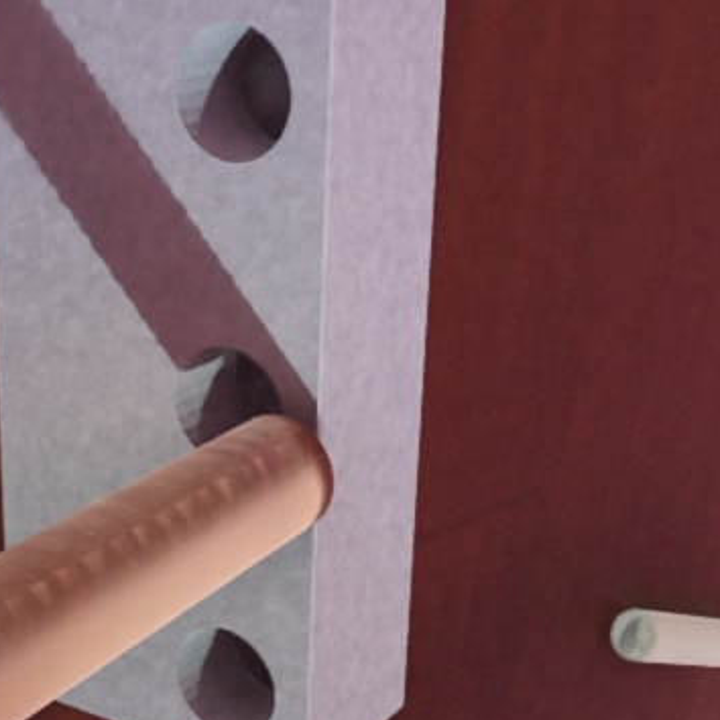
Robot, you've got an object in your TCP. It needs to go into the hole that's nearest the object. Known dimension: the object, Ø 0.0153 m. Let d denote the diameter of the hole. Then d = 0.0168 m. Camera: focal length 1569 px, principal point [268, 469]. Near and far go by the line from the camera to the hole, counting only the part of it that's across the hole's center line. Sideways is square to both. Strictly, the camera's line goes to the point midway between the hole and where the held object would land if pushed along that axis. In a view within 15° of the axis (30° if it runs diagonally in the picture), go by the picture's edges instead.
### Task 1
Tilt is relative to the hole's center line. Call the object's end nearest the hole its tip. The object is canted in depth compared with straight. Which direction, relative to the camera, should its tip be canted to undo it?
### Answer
Toward the camera
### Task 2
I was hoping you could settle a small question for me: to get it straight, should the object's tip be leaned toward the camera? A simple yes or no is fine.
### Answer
Yes
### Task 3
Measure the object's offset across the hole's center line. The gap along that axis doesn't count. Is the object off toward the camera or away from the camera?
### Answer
toward the camera
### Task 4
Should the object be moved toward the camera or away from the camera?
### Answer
away from the camera
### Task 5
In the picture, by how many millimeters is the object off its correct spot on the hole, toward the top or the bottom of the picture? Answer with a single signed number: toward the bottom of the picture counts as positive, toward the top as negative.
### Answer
+10.4 mm
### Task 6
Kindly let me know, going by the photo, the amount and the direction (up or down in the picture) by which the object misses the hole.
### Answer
Down, 10.4 mm
